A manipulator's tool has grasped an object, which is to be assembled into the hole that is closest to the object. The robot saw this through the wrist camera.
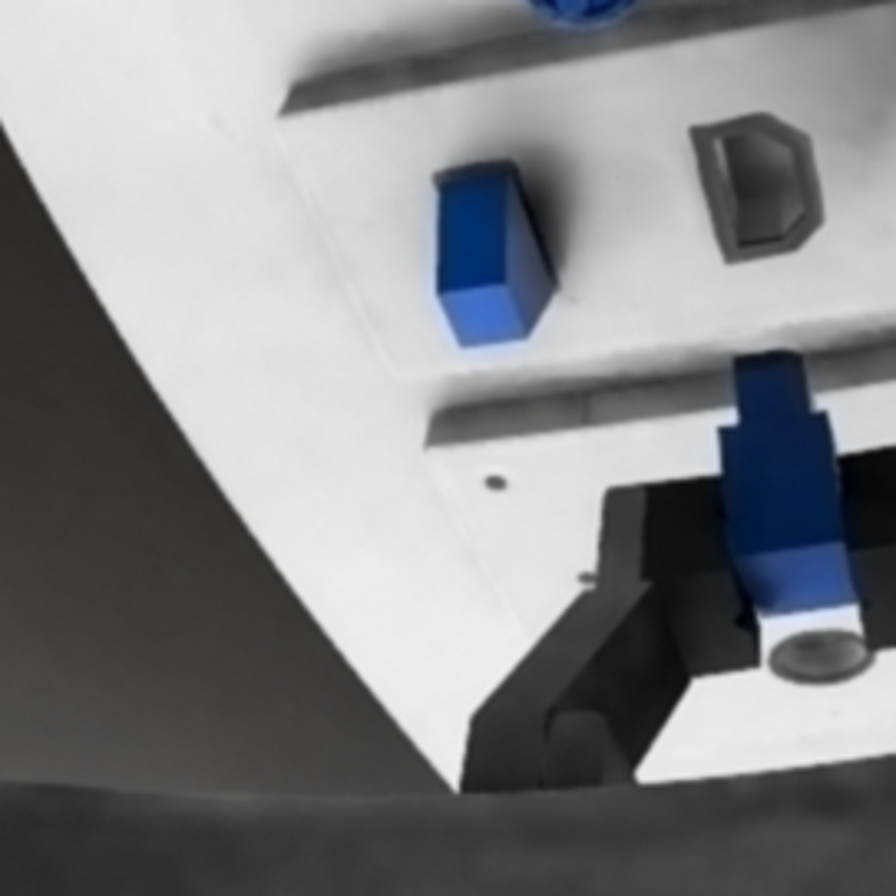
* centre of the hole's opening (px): [761, 190]
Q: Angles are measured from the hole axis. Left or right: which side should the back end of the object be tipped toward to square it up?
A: Left
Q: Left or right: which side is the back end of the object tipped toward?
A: Right
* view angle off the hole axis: 36.3 deg
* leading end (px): [776, 384]
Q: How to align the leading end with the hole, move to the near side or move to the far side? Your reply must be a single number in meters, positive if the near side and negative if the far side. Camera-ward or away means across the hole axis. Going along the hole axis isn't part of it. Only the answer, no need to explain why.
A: 0.0094
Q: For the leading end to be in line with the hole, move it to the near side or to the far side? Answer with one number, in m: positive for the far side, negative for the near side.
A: -0.0094
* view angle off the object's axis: 60.4 deg
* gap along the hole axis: 0.0274 m
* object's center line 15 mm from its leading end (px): [790, 495]
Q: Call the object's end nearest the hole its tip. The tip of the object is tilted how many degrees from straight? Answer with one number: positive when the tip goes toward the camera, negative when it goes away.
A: +14.9°
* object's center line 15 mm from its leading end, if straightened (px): [784, 478]
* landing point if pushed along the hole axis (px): [766, 244]
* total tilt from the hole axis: 15.1 deg
